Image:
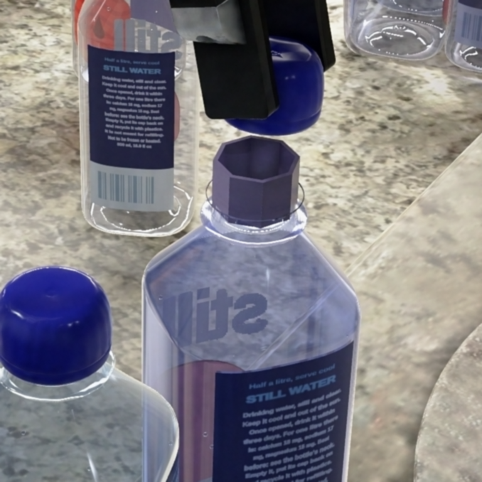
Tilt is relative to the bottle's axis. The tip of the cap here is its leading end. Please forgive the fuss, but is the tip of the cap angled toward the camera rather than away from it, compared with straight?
Yes
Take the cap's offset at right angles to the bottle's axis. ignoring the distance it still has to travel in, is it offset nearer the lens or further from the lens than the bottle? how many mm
further from the lens, 6.6 mm
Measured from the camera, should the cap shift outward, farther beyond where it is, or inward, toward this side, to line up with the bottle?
Inward
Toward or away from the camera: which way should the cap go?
Toward the camera
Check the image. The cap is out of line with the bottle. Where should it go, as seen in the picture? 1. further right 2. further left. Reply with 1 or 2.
2
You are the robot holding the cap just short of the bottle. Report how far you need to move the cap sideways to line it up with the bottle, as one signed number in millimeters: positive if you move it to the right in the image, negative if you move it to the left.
-3.1 mm
